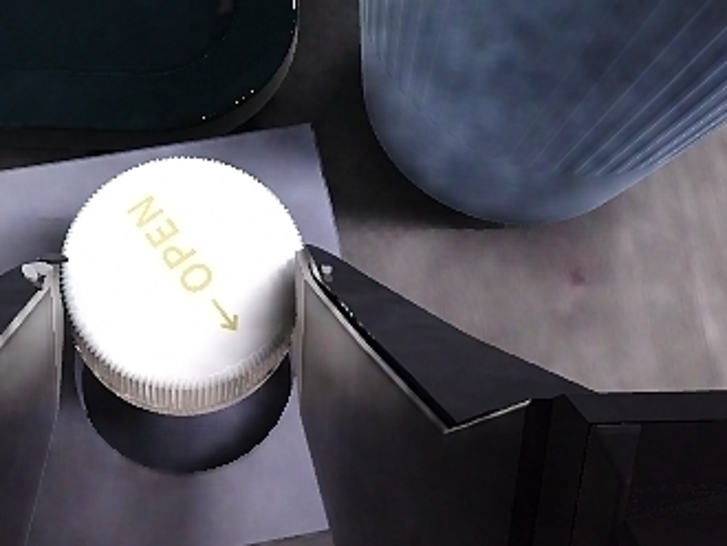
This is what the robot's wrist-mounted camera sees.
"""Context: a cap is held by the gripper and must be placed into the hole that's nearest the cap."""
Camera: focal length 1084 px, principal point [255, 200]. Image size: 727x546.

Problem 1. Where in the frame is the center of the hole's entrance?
[185, 360]
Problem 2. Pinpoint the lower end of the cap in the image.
[184, 303]
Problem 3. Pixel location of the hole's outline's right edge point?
[295, 361]
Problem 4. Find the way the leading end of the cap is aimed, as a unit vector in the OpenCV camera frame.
[-0.05, 0.38, 0.92]
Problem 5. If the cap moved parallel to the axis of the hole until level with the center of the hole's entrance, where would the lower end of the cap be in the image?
[187, 331]
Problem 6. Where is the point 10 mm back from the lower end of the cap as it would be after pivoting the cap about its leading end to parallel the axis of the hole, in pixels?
[182, 280]
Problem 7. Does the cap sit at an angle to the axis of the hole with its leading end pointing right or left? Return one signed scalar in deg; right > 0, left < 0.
-1
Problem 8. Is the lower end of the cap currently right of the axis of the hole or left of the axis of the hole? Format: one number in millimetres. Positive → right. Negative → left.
0
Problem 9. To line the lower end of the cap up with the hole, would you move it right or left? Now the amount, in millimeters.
0 mm
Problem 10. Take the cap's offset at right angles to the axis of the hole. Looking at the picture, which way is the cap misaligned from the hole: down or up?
Up
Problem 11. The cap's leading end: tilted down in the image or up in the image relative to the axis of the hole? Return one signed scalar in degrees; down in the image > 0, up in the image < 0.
0
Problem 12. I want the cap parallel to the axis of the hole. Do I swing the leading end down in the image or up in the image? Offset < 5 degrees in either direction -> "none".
none
